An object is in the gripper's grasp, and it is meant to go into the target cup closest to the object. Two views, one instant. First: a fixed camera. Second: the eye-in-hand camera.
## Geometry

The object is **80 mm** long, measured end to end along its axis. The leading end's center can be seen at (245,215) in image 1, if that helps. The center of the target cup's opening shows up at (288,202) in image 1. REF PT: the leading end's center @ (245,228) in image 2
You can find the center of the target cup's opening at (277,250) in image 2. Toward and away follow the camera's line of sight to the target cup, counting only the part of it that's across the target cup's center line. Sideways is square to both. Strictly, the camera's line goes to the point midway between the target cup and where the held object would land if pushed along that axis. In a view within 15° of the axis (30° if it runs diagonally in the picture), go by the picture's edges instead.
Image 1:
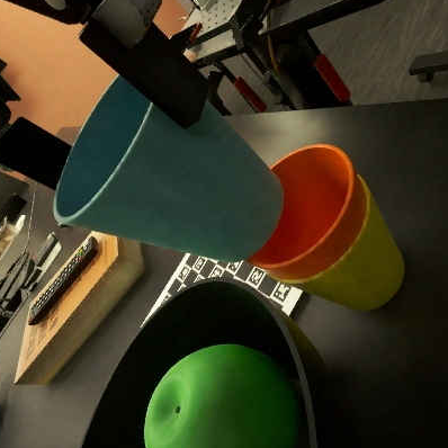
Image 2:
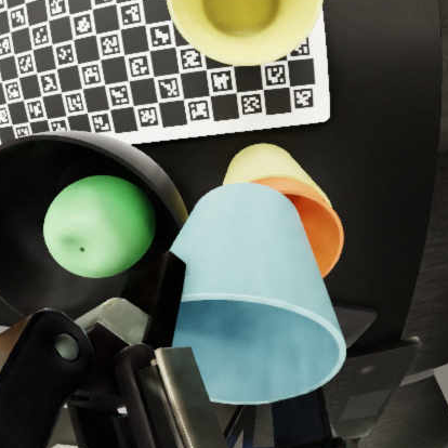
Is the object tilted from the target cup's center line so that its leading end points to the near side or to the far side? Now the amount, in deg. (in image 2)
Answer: near side, 3 deg
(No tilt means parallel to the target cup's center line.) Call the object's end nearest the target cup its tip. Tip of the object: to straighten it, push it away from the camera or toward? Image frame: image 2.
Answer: Away
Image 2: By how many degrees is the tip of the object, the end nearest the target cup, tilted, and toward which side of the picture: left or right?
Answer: 6° to the right
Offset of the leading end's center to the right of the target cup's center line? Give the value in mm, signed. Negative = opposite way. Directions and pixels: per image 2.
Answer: -15.6
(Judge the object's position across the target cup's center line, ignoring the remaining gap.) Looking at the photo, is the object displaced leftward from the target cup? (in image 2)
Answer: Yes
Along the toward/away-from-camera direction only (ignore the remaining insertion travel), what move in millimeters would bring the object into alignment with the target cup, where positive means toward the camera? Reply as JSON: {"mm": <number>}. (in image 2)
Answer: {"mm": -21.7}
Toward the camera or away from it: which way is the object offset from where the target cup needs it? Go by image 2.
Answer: Toward
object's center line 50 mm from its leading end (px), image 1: (170,171)
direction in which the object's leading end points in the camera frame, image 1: [0.60, 0.34, 0.72]
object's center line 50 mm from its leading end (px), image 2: (238,301)
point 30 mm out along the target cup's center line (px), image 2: (284,286)
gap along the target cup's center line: 5.0 mm
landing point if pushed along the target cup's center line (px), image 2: (245,223)
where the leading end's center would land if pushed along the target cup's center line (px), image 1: (251,220)
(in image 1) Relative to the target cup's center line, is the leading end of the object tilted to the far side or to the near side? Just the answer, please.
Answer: far side
